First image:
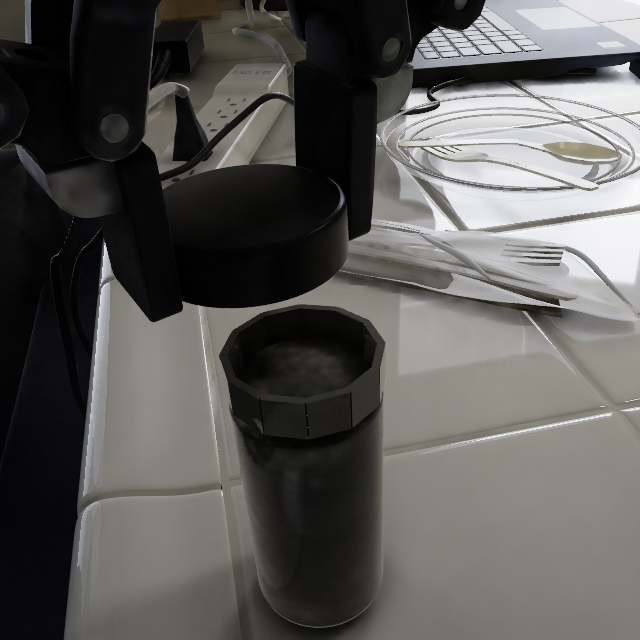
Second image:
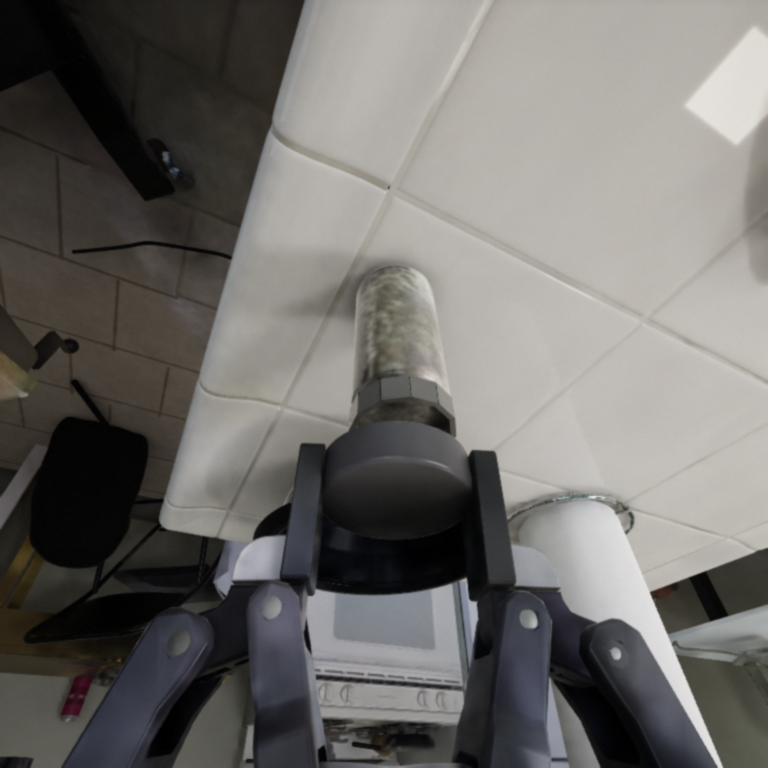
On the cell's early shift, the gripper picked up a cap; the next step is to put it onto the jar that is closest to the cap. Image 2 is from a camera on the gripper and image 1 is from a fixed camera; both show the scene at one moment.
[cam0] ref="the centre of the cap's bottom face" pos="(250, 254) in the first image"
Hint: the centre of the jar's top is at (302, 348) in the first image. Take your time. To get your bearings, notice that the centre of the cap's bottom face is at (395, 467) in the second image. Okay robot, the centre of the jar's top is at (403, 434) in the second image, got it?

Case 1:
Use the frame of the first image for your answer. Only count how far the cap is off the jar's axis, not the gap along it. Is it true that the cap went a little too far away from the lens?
Yes

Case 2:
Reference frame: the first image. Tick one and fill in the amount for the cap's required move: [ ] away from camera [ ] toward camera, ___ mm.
Toward camera, 8.0 mm

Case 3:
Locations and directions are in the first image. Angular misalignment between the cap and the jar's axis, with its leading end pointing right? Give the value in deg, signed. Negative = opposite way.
1

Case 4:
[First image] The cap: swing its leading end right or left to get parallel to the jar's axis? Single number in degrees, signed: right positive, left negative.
-1

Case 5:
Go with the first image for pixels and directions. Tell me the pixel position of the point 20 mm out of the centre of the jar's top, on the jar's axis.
(296, 276)

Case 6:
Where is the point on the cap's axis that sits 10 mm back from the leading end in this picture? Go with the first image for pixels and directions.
(244, 214)

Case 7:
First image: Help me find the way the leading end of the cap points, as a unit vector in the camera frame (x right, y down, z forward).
[0.07, 0.82, 0.57]

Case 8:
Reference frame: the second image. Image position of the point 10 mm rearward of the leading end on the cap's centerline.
(395, 496)

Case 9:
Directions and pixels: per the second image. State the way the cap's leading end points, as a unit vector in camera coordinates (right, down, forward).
[0.00, -0.71, 0.71]

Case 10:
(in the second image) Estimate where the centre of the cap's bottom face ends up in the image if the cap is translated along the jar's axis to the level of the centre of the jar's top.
(392, 412)

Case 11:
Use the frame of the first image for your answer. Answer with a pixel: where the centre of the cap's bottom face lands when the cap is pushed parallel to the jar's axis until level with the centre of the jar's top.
(259, 332)

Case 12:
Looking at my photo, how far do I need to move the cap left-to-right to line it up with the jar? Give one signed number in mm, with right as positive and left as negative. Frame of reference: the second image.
+3.2 mm

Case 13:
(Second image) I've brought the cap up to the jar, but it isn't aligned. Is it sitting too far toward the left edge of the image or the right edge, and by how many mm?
The left edge, 3.2 mm
